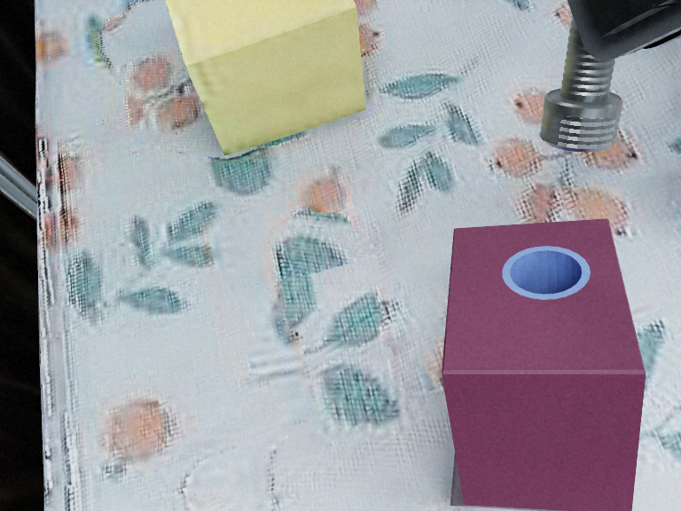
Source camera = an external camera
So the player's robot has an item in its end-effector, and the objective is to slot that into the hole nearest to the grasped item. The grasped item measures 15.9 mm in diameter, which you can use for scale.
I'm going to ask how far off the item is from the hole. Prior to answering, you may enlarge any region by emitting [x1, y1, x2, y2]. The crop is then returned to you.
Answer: [301, 10, 681, 390]
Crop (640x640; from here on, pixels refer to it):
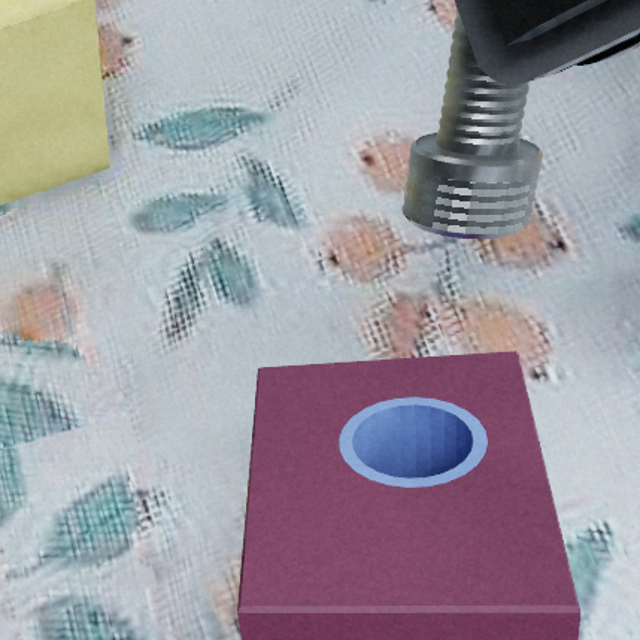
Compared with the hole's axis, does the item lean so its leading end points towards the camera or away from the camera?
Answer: towards
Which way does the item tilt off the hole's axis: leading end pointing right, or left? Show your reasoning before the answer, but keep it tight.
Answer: Leading end at (463, 221)
10 mm back along its center line: (476, 145)
If it were straight, that would be at (464, 150)
The difference has a component of 12.8 px right
At about 8.5 px/mm, that's 12.8 / 8.5 = 1.5 mm
Its back end leans asin(1.5 / 10) = 9° that way, so its leading end points left
Answer: left
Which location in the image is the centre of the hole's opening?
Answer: (411, 440)
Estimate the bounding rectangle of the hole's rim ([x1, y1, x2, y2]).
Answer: [352, 404, 473, 478]
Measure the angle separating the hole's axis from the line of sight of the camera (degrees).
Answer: 51 degrees
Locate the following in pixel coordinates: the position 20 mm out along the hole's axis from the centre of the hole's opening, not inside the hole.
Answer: (408, 330)
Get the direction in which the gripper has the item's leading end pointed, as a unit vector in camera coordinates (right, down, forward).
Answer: [0.02, 0.88, 0.48]
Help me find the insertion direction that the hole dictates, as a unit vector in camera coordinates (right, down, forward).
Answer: [0.21, 0.79, 0.58]
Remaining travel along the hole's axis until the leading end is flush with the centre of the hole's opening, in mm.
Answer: 36.1 mm
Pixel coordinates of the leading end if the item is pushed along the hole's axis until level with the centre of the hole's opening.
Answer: (462, 434)
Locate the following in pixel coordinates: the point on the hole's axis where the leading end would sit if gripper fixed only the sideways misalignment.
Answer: (405, 230)
